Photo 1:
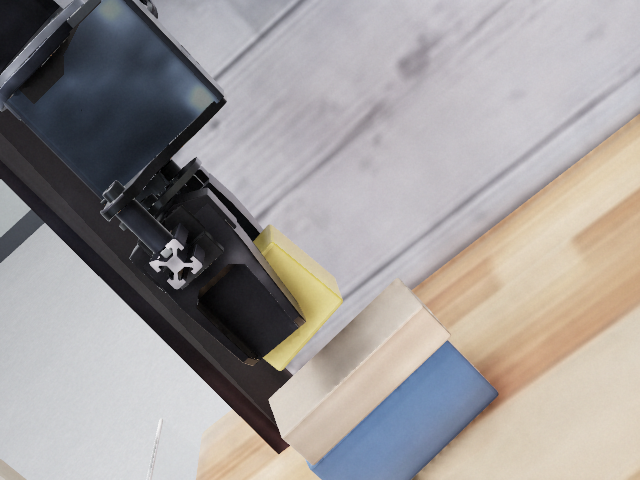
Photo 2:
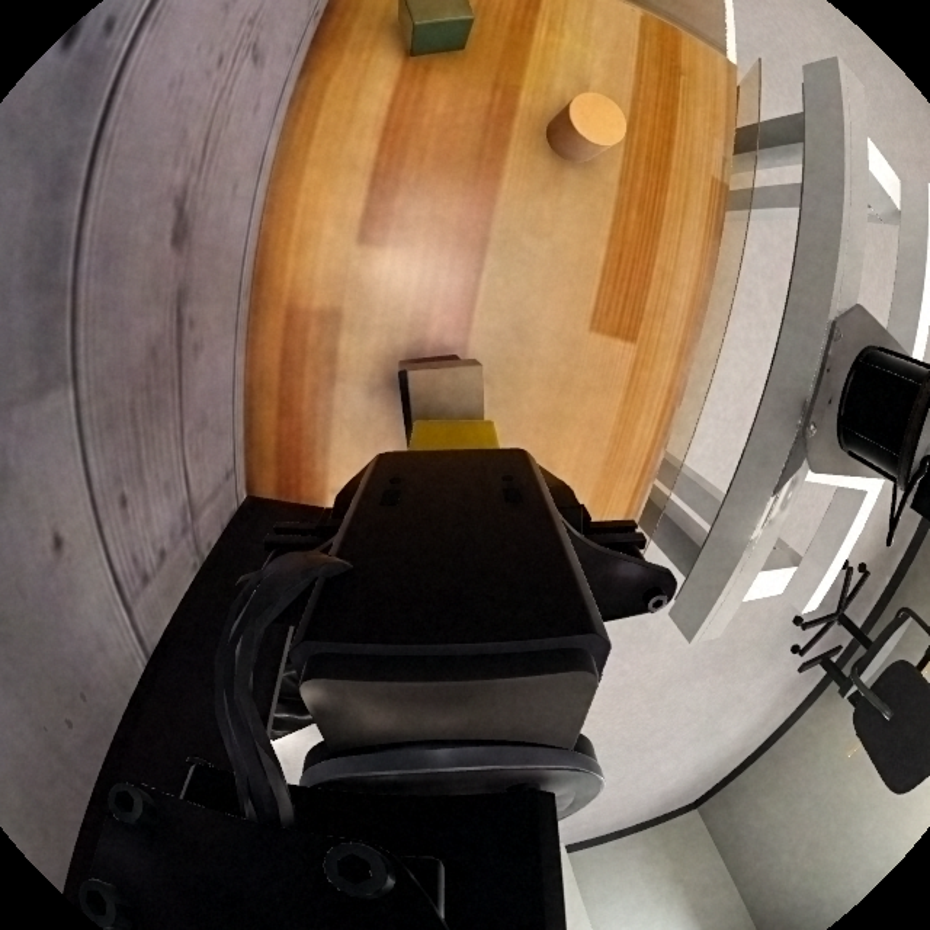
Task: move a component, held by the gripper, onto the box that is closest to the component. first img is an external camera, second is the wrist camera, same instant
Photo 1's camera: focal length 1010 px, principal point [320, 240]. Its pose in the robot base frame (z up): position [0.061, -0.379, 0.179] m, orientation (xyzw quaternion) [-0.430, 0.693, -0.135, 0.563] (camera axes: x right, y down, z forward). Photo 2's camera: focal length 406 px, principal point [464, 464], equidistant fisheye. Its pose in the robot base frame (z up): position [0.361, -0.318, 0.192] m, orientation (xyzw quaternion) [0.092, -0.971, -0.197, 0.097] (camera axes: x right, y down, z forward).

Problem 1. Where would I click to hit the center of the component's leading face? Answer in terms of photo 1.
[309, 324]

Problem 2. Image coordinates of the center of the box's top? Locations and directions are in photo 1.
[341, 354]

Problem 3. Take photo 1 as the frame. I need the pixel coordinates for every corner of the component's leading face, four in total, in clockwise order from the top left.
[336, 278], [344, 302], [280, 373], [277, 344]

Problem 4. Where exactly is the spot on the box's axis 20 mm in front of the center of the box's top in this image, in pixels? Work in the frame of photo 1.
[298, 313]

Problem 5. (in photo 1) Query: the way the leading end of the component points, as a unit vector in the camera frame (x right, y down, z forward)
[0.75, 0.63, 0.20]

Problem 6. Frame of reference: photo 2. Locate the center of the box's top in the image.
[449, 442]

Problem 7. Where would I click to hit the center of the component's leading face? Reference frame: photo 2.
[454, 457]

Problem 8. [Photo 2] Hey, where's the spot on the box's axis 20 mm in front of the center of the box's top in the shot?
[456, 462]

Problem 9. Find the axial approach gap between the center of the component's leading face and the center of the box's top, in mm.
14.8 mm

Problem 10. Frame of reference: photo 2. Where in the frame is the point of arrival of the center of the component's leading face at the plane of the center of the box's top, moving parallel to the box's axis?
[449, 442]

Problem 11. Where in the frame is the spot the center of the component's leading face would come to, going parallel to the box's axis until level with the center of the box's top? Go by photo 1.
[340, 354]

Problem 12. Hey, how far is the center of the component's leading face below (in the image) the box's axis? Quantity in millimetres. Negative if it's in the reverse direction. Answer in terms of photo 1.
0.1

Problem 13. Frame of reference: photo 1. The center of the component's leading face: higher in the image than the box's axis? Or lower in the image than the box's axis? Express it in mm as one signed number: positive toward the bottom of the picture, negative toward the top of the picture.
0.1

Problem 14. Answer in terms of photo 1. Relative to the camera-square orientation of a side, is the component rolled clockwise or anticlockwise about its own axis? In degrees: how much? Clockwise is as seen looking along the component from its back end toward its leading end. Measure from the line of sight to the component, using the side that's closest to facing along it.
clockwise, 11°

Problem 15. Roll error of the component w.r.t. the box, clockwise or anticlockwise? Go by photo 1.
clockwise

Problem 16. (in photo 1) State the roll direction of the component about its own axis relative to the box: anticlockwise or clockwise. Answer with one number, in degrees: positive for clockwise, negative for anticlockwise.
3

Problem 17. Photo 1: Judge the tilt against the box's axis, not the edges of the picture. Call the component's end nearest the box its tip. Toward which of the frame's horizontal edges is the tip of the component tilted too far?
Toward the top edge

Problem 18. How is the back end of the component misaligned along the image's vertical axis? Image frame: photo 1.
Tilted down

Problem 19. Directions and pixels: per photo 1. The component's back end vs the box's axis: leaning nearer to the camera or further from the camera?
further

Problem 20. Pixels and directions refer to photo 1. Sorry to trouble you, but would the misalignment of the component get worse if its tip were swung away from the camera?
No

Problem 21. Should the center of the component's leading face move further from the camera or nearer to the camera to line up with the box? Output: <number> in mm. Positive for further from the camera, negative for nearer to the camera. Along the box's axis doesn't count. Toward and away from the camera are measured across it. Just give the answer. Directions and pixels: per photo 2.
-0.1
